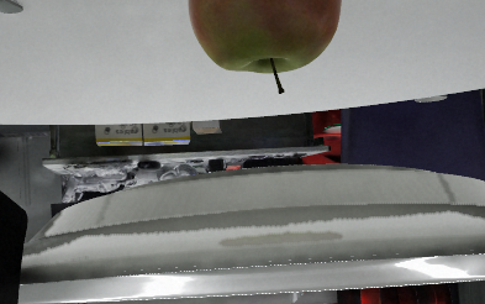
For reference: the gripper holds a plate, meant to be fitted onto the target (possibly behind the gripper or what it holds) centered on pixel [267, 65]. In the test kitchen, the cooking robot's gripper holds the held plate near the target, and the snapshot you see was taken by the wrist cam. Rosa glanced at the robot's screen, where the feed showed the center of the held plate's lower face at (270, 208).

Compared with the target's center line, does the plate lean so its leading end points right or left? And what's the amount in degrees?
0°

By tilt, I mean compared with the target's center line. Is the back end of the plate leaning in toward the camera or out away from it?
toward

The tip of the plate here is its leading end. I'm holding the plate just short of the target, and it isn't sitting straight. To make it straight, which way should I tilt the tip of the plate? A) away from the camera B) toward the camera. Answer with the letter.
B

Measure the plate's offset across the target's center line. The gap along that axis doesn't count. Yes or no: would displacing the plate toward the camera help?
No

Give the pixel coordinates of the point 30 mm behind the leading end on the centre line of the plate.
(276, 285)

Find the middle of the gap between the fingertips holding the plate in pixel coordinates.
(261, 109)

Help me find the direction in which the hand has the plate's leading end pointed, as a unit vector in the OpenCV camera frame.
[-0.05, -0.97, 0.24]

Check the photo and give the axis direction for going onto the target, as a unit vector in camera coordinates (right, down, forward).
[-0.07, -1.00, 0.04]

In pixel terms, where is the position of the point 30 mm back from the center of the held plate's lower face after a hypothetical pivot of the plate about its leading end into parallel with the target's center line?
(276, 284)

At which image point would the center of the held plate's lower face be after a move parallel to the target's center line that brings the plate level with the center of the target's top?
(259, 53)

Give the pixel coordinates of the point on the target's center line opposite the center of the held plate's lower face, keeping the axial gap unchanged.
(277, 206)
